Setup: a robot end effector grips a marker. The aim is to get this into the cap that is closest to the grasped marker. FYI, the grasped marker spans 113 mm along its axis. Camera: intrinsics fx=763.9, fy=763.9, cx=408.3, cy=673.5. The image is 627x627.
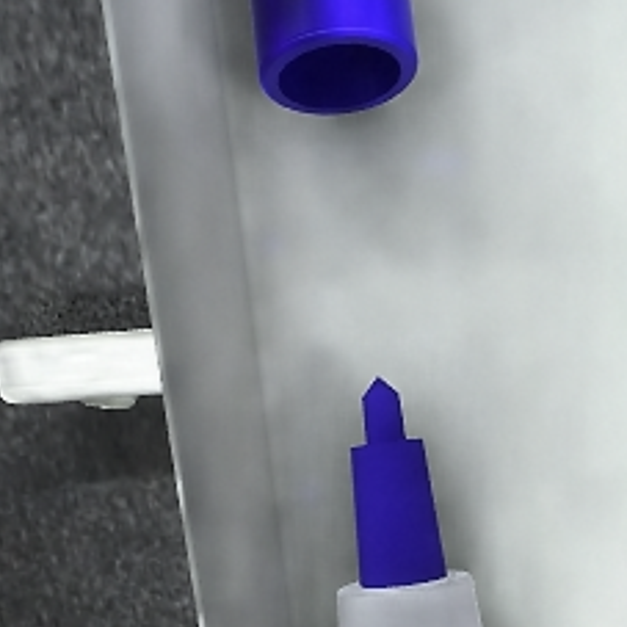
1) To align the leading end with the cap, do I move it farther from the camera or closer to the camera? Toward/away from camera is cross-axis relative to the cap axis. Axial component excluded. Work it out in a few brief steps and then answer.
Leading end at (377, 375), cap at (339, 78)
Gap along the axis ≈ 26.6 mm
Pushed straight in, it lands at (344, 88)
Its miss has a component of 10.0 px farther from the camera
Scale that way ≈ 5.27 px/mm
Offset = 10.0 / 5.27 = 1.9 mm
Answer: closer
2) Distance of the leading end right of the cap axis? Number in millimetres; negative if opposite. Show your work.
Leading end at (377, 375), cap at (339, 78)
Gap along the axis ≈ 26.6 mm
Pushed straight in, it lands at (344, 88)
Its miss has a component of 3.2 px right
Scale that way ≈ 10.32 px/mm
Offset = 3.2 / 10.32 = 0.3 mm
Answer: 0.3
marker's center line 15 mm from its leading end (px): (395, 518)
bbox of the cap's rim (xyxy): [278, 43, 401, 108]
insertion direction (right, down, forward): [-0.11, -0.96, -0.24]
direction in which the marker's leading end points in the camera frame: [-0.12, -0.96, -0.24]
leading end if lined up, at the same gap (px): (374, 373)
